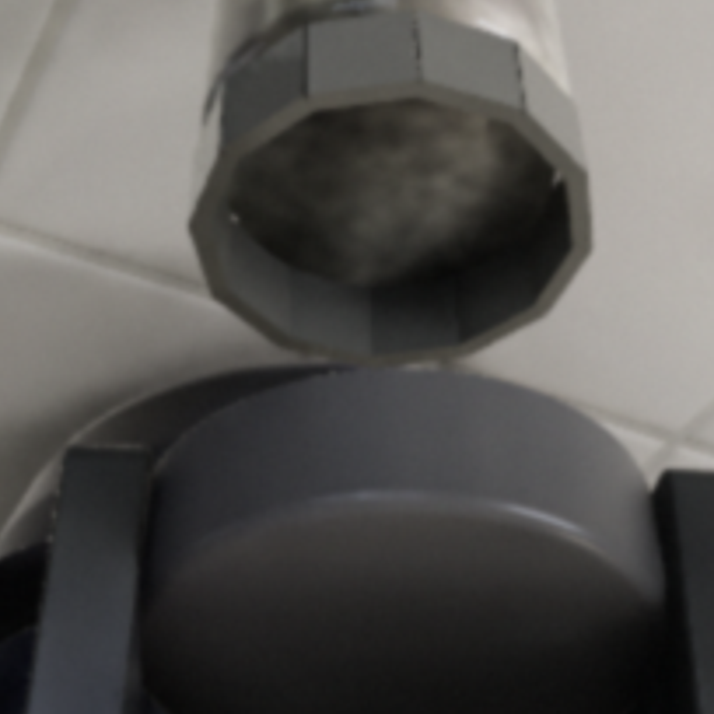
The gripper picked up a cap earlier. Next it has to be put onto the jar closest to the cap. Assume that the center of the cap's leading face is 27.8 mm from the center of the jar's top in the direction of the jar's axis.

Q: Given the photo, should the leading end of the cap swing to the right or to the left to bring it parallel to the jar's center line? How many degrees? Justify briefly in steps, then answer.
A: Leading end at [395, 530]
10 mm back along its center line: [398, 630]
If it were straight, that would be at [399, 631]
The difference has a component of 1.8 px to the left
At about 11.89 px/mm, that's 1.8 / 11.89 = 0.2 mm
Its rear end leans asin(0.2 / 10) = 1° that way, so its leading end points to the right
Answer: left, 1°
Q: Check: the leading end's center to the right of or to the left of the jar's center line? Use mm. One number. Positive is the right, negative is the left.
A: -0.9
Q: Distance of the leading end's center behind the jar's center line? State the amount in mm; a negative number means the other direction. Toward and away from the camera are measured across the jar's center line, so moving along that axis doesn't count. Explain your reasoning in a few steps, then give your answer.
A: Leading end at [395, 530], jar at [392, 239]
Gap along the axis ≈ 27.8 mm
Pushed straight on, it lands at [386, 296]
Its miss has a component of 57.1 px away from the viewer
Scale that way ≈ 6.83 px/mm
Offset = 57.1 / 6.83 = 8.4 mm
Answer: 8.4
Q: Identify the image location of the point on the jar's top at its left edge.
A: [188, 247]
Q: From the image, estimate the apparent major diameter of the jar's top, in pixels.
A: 403 px
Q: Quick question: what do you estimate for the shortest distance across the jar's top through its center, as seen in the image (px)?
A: 280 px
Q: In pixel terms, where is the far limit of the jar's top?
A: [397, 368]
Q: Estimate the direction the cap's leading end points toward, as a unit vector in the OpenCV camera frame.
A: [0.00, -0.71, 0.71]
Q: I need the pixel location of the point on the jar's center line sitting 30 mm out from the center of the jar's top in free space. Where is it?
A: [404, 497]
